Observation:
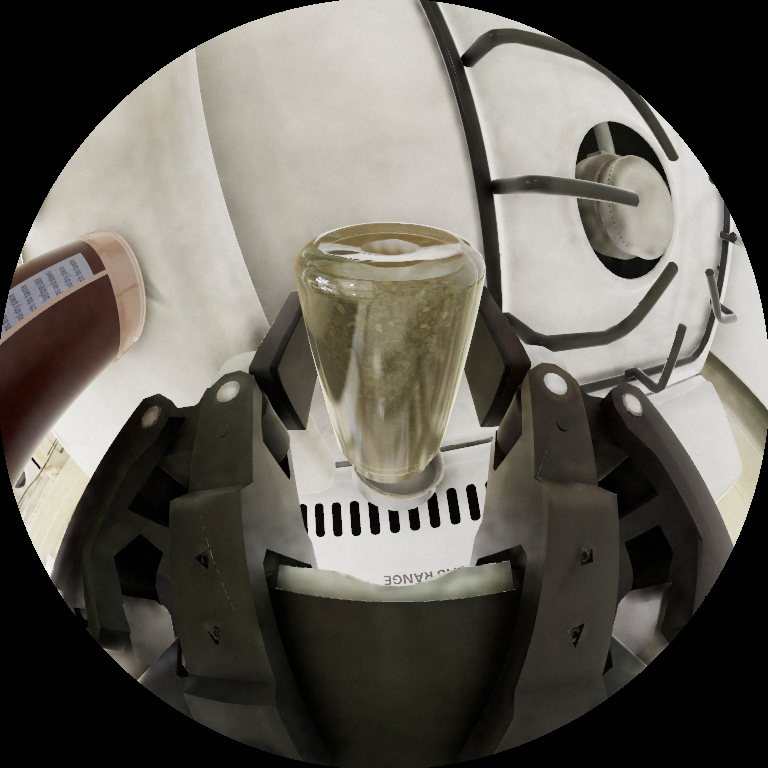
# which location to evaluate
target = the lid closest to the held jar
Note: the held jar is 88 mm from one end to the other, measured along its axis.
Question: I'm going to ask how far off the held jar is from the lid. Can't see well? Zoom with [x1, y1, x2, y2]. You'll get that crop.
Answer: [200, 150, 650, 600]
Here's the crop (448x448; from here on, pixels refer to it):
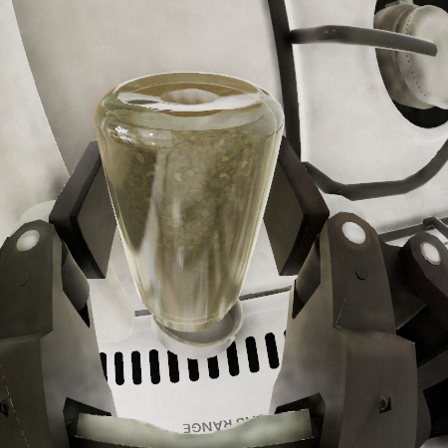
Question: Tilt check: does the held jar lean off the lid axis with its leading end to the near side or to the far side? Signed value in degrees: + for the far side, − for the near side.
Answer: 13
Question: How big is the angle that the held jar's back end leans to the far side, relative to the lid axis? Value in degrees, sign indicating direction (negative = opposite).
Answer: -13
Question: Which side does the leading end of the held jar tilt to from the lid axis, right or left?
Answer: Right
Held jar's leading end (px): [188, 291]
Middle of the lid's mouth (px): [198, 307]
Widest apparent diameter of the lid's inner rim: 84 px
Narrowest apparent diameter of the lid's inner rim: 64 px
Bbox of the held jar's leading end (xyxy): [144, 256, 232, 332]
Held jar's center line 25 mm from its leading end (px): [189, 258]
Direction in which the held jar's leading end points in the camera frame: [0.01, 0.68, 0.73]
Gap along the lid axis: 11.0 mm
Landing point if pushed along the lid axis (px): [185, 306]
